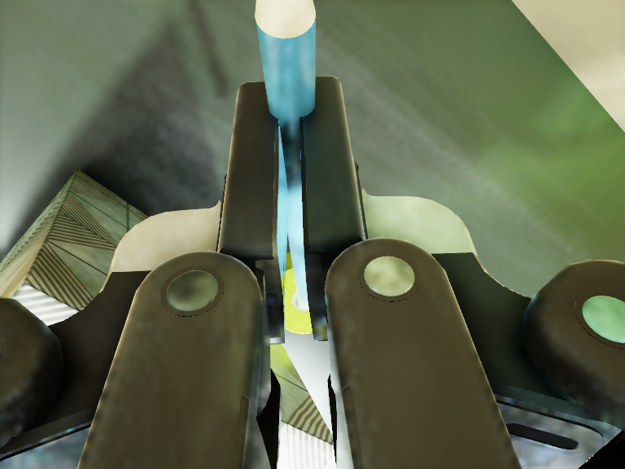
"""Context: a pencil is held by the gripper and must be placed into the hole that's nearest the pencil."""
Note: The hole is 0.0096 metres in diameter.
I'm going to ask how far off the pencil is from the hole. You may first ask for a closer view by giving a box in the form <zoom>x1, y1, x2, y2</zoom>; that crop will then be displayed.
<zoom>230, 250, 330, 350</zoom>
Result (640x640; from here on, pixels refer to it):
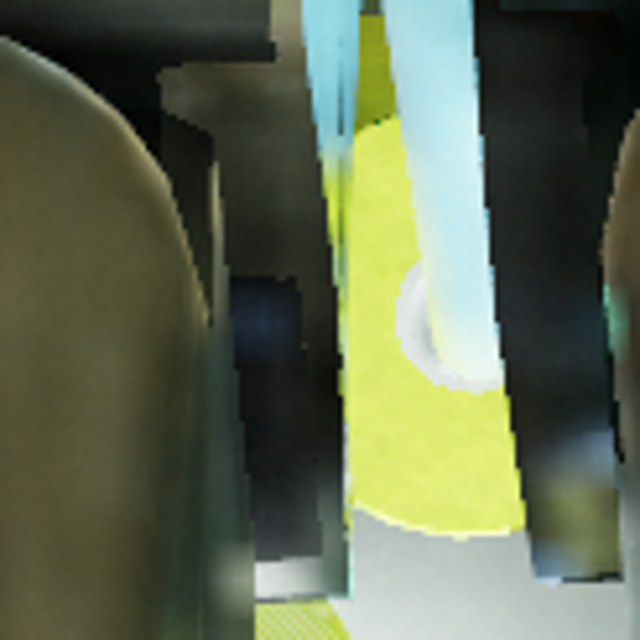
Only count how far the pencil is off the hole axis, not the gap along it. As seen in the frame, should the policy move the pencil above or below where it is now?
Above
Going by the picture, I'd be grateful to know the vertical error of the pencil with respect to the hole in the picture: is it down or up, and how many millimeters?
Down, 2 mm
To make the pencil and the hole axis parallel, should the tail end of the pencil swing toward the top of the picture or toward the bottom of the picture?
Down
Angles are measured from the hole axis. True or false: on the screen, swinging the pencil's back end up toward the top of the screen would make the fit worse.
True
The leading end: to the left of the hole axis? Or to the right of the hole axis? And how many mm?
2 mm left
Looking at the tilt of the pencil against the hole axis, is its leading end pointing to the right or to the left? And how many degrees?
8° right
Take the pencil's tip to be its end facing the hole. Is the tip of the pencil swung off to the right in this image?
Yes.
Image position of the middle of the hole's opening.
[470, 315]
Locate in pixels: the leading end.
[483, 333]
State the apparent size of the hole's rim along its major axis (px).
127
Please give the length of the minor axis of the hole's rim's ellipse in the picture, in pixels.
124
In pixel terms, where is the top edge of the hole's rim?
[470, 252]
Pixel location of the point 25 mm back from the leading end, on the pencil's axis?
[477, 247]
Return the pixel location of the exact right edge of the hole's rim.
[533, 315]
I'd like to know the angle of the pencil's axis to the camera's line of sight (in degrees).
12
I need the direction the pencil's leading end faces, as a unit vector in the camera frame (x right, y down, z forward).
[0.00, 0.34, 0.94]
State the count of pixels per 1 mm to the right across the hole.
13.0
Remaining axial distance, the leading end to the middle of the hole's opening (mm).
Unclear from nearly end-on: roughly 24 to 48 mm. A look from the side would help.
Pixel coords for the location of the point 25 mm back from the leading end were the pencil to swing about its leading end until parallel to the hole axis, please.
[533, 328]
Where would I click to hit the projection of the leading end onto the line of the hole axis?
[518, 308]
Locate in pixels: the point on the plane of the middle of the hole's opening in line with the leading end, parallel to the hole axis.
[439, 338]
